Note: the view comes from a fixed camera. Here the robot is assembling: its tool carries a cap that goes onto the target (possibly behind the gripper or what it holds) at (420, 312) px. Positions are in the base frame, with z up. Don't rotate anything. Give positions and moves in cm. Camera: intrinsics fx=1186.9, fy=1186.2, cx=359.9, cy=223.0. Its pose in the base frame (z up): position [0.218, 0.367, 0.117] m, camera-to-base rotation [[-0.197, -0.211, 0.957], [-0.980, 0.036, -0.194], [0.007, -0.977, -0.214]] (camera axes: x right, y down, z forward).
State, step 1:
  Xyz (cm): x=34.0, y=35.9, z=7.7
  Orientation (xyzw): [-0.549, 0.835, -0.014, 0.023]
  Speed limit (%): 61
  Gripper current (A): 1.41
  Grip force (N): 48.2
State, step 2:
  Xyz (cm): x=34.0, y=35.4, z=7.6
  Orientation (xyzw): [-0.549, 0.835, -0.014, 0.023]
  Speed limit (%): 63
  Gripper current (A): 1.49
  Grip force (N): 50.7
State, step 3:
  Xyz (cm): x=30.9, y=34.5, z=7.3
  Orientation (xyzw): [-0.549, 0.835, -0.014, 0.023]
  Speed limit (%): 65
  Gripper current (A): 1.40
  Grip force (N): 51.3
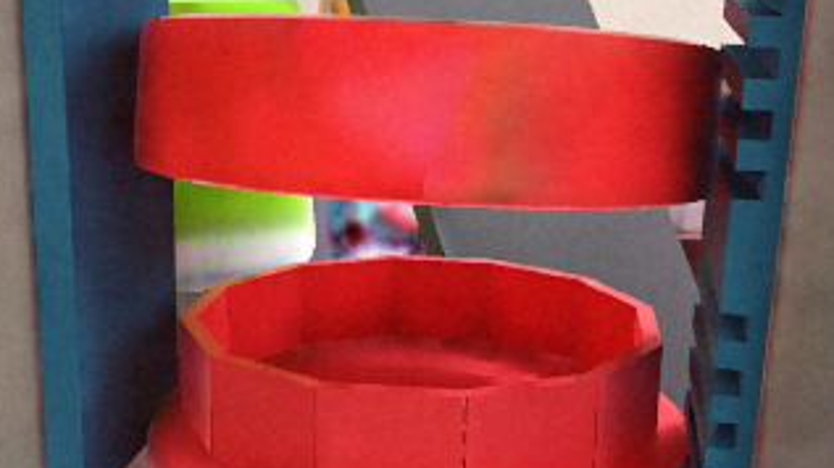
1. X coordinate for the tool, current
30.9 cm
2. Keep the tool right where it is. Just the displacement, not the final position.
x=0.0, y=0.0, z=0.0
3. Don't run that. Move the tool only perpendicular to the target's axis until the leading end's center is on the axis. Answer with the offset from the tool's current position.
x=0.2, y=-0.1, z=0.0
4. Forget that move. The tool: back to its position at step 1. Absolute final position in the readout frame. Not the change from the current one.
x=34.0, y=35.9, z=7.7
